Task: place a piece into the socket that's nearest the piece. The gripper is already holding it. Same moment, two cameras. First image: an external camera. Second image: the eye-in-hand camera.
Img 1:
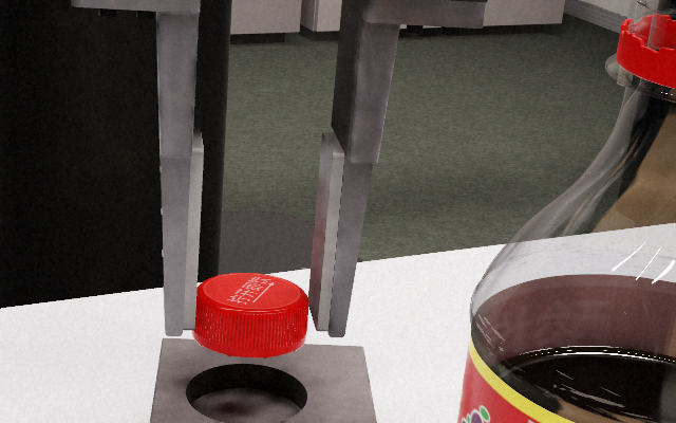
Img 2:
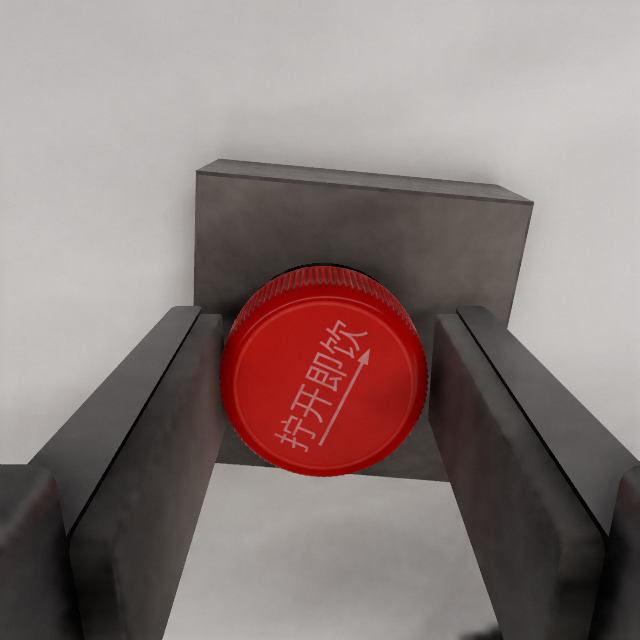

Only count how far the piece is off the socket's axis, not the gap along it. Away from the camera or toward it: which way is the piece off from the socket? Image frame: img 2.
toward
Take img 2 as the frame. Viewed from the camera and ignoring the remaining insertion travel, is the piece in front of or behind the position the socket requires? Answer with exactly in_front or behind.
in_front
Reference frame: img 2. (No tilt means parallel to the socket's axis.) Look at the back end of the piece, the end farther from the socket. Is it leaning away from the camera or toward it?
Toward it
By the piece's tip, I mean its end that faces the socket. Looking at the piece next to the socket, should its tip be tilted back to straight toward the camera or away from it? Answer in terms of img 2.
Its tip should be tilted back toward the camera.
